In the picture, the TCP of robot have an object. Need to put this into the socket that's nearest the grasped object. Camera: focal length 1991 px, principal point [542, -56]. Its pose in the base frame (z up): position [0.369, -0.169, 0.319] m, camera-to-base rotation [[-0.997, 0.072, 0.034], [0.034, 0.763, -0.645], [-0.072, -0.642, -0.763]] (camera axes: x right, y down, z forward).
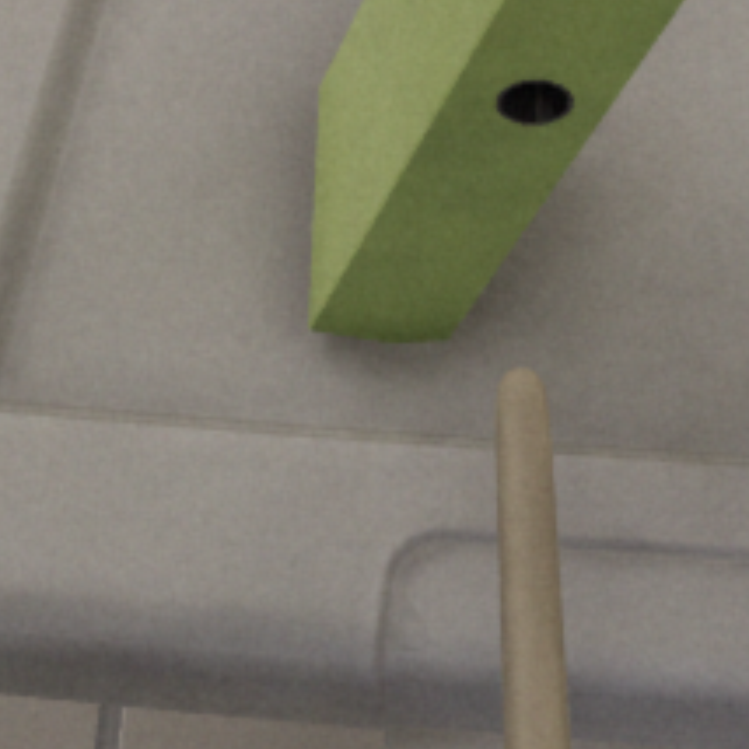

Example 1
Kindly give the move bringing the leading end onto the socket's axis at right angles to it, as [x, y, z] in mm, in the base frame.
[-2.0, 0.0, -0.2]
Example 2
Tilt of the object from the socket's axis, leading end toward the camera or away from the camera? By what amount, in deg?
11° away
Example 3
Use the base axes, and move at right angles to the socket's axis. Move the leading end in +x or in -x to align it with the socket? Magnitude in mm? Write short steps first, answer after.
Move right ≈ 2.0 mm, along [-1.00, 0.00, -0.06]
Move away from the camera ≈ 0.1 mm, along [0.06, 0.00, -1.00]
x: 2.0 × -1.0 + 0.1 × 0.06 = -2.0 mm
Answer: 2.0 mm -x
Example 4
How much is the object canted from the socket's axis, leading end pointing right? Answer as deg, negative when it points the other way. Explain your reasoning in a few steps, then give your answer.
Leading end at [520, 380]
20 mm back along its center line: [530, 592]
If it were straight, that would be at [527, 618]
The difference has a component of 3.7 px right
At about 13.26 px/mm, that's 3.7 / 13.26 = 0.3 mm
Its back end leans asin(0.3 / 20) = 1° that way, so its leading end points left
Answer: -1
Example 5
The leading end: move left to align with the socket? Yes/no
no
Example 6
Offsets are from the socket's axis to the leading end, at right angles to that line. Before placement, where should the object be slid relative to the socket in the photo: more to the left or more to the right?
It should be slid more to the right.
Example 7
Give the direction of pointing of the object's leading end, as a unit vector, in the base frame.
[0.03, -0.98, -0.20]
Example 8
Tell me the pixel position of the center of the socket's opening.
[534, 102]
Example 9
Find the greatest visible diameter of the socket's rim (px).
68
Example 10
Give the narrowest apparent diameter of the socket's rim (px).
40
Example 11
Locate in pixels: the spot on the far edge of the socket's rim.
[535, 122]
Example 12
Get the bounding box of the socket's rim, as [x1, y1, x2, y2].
[500, 82, 568, 122]
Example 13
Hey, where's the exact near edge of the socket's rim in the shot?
[534, 82]
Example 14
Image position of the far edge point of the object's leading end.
[521, 397]
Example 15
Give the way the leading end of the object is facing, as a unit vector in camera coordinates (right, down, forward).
[-0.04, -0.62, 0.78]
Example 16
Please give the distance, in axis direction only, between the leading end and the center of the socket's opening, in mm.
28.2
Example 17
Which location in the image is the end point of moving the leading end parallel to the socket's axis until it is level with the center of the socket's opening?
[512, 103]
